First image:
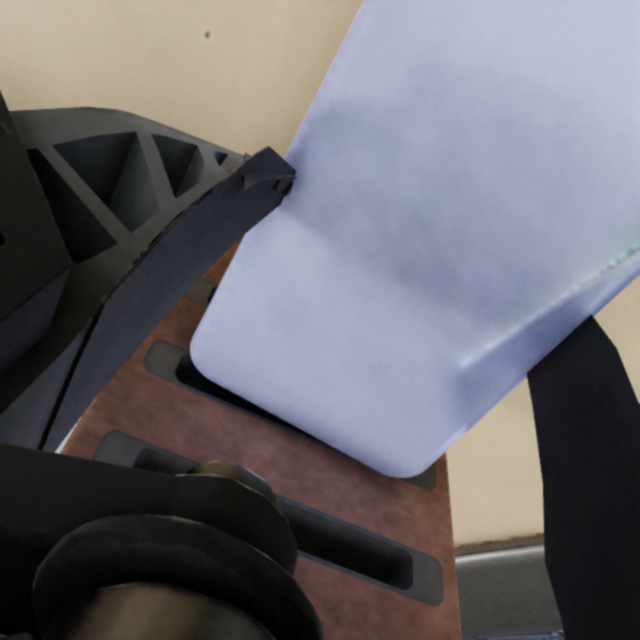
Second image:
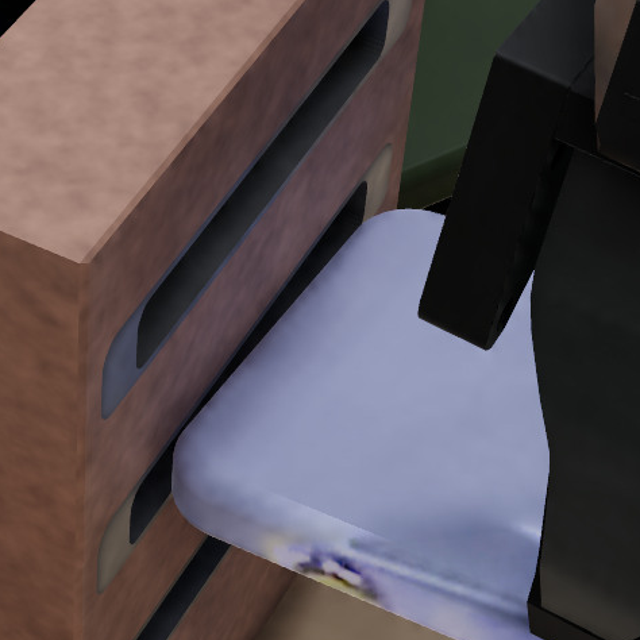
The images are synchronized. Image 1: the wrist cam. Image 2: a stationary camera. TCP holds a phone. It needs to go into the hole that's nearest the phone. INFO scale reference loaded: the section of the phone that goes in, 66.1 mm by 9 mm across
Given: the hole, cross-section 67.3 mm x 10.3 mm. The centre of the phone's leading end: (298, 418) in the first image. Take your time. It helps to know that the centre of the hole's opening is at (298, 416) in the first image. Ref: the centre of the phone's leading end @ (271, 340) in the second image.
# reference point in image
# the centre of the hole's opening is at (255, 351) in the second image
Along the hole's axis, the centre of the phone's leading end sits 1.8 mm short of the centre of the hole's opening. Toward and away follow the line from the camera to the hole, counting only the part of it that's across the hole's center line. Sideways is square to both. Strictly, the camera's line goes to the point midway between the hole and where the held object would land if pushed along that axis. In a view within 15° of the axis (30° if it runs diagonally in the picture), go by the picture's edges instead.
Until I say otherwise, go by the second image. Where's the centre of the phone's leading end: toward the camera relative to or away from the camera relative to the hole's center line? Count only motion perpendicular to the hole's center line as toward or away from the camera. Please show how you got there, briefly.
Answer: The second image: leading end at (271, 340), hole at (255, 351)
The first image: leading end at (298, 418), hole at (298, 416)
Let g be the gap along the axis, d the offset away from the second image's camera, and s the offset downward in the second image
s ≈ -2.1 mm
In the second image it looks 1.4 mm out along the axis: 0.96 g + 0.27 d = 1.4
In the first image it looks 0.2 mm across the axis (right is positive): -0.86 d + 0.52 s = 0.2
Solving: g = 1.9 mm, d = -1.5 mm
Answer: Toward

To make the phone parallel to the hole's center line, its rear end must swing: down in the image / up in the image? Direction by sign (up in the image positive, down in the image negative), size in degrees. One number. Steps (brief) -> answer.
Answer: Leading end at (271, 340)
30 mm back along its center line: (486, 422)
If it were straight, that would be at (486, 429)
The difference has a component of 5.7 px up in the image
At about 8.03 px/mm, that's 5.7 / 8.03 = 0.7 mm
Its rear end leans asin(0.7 / 30) = 1° that way, so its leading end points down in the image
Answer: -1

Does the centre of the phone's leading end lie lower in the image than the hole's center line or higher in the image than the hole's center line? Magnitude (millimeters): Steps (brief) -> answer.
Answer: Leading end at (271, 340), hole at (255, 351)
Gap along the axis ≈ 1.8 mm
Pushed straight in, it lands at (258, 335)
Its miss has a component of 16.0 px up in the image
Scale that way ≈ 7.7 px/mm
Offset = 16.0 / 7.7 = 2.1 mm
Answer: Higher, 2.1 mm

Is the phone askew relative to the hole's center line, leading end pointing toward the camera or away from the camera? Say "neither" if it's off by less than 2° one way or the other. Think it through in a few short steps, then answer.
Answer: If it were straight, the phone would be seen about 74° from end-on
It's seen about 71° from end-on
Its rear end leans 74 - 71 = 3° toward the camera, so its leading end points away from the camera
Answer: Away

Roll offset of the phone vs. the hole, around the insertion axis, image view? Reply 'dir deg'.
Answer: cw 6

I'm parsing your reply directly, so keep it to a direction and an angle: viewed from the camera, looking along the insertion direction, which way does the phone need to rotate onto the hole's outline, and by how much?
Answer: counterclockwise 6°

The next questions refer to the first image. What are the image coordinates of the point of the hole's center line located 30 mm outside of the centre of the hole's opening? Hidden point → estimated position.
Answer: (353, 338)

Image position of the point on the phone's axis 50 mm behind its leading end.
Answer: (404, 282)

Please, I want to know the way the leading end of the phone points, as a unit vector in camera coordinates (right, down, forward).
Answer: [-0.45, 0.66, 0.60]

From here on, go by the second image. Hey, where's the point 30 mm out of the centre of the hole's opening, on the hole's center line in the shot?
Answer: (468, 439)

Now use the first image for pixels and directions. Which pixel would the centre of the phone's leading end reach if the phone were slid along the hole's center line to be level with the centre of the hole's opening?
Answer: (295, 423)

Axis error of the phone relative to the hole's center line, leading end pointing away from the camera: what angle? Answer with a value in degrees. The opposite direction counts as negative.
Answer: +3

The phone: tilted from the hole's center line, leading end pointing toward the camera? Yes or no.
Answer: No
